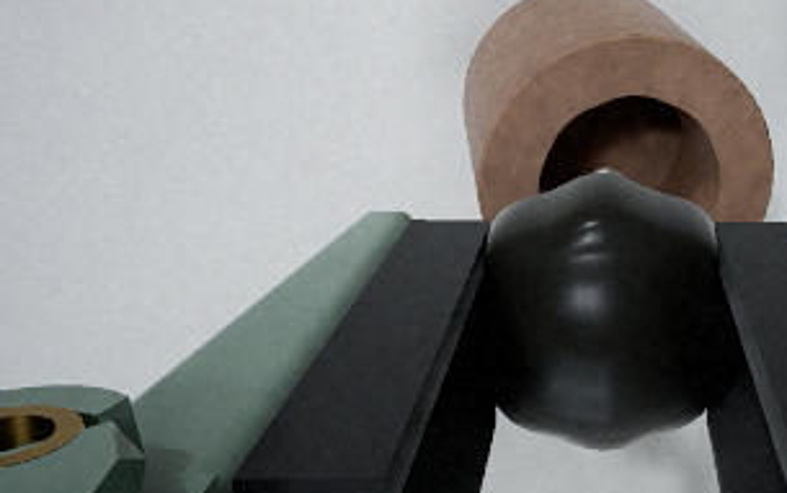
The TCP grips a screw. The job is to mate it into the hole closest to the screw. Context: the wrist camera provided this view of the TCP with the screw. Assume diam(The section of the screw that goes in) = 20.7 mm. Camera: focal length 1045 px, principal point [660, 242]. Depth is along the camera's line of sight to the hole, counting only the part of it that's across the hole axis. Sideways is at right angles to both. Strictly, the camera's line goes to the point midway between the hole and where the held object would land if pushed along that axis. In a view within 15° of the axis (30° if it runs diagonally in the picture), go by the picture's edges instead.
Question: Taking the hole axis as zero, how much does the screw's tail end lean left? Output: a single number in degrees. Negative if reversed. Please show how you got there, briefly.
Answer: Leading end at [605, 190]
30 mm back along its center line: [603, 327]
If it were straight, that would be at [659, 298]
The difference has a component of 63.9 px left
At about 10.62 px/mm, that's 63.9 / 10.62 = 6.0 mm
Its tail end leans asin(6.0 / 30) = 12° that way, so its leading end points right
So: +12
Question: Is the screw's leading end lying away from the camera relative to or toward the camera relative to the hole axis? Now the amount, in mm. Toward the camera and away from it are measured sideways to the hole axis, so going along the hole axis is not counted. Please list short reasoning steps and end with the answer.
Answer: Leading end at [605, 190], hole at [631, 186]
Gap along the axis ≈ 6.6 mm
Pushed straight in, it lands at [596, 172]
Its miss has a component of 28.5 px toward the camera
Scale that way ≈ 7.37 px/mm
Offset = 28.5 / 7.37 = 3.9 mm
So: toward, 3.9 mm
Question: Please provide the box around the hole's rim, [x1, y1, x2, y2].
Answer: [538, 95, 720, 271]
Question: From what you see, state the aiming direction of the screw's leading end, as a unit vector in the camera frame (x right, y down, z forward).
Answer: [-0.04, -0.48, 0.88]
